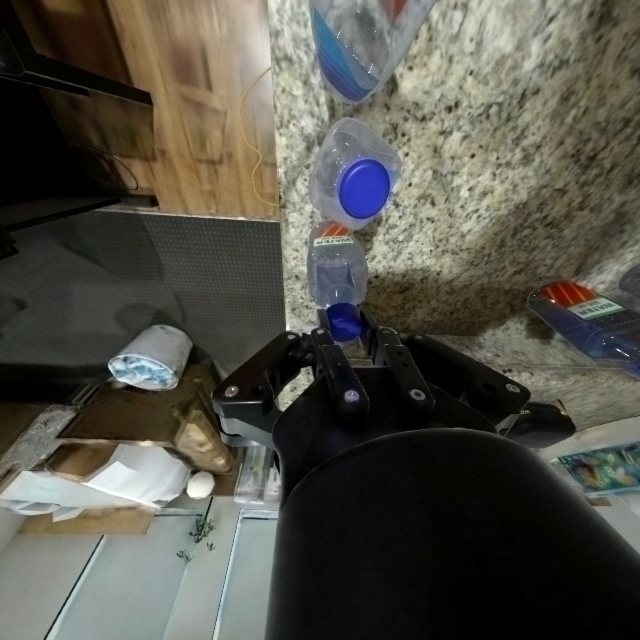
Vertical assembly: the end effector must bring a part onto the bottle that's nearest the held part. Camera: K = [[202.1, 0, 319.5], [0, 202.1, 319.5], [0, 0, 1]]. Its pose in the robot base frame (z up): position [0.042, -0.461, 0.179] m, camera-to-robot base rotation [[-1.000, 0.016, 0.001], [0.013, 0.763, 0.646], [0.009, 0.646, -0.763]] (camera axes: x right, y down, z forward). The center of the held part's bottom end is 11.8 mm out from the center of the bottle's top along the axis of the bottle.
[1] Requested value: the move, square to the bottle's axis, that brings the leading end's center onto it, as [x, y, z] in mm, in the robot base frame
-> [-2.0, -0.4, 0.0]
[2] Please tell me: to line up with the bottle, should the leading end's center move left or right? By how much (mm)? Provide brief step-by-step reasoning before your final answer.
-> Leading end at x=341, y=316, bottle at x=342, y=307
Gap along the axis ≈ 11.8 mm
Pushed straight on, it lands at x=340, y=308
Its miss has a component of 2.3 px left
Scale that way ≈ 1.11 px/mm
Offset = 2.3 / 1.11 = 2.1 mm
Answer: 2.1 mm right
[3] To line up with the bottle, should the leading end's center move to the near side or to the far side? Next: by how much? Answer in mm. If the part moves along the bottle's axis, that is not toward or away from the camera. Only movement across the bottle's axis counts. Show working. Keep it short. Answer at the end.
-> Leading end at x=341, y=316, bottle at x=342, y=307
Gap along the axis ≈ 11.8 mm
Pushed straight on, it lands at x=340, y=308
Its miss has a component of 0.0 px to the far side
Scale that way ≈ 0.88 px/mm
Offset = 0.0 / 0.88 = 0.0 mm
Answer: 0.0 mm
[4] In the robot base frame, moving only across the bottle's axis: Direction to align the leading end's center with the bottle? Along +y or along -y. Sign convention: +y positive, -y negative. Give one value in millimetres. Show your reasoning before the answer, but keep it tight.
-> Move right ≈ 2.1 mm, along [-0.99, -0.17, 0.00]
Move to the far side ≈ 0.0 mm, along [-0.17, 0.99, 0.00]
y: 2.1 × -0.17 + 0.0 × 0.99 = -0.4 mm
Answer: -0.4
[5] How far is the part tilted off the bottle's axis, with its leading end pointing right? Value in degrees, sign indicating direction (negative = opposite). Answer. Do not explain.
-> -1
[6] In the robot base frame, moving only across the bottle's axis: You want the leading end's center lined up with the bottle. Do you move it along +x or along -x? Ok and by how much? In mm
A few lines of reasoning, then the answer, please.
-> Move right ≈ 2.1 mm, along [-0.99, -0.17, 0.00]
Move to the far side ≈ 0.0 mm, along [-0.17, 0.99, 0.00]
x: 2.1 × -0.99 + 0.0 × -0.17 = -2.1 mm
Answer: 2.1 mm -x
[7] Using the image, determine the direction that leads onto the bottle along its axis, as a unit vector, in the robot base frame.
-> [0.00, 0.00, -1.00]
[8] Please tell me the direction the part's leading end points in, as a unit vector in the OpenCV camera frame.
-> [-0.04, -0.69, 0.72]
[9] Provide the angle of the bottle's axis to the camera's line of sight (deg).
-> 37
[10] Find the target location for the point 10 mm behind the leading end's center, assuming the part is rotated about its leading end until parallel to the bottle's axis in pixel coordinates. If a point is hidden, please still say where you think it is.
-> x=342, y=323
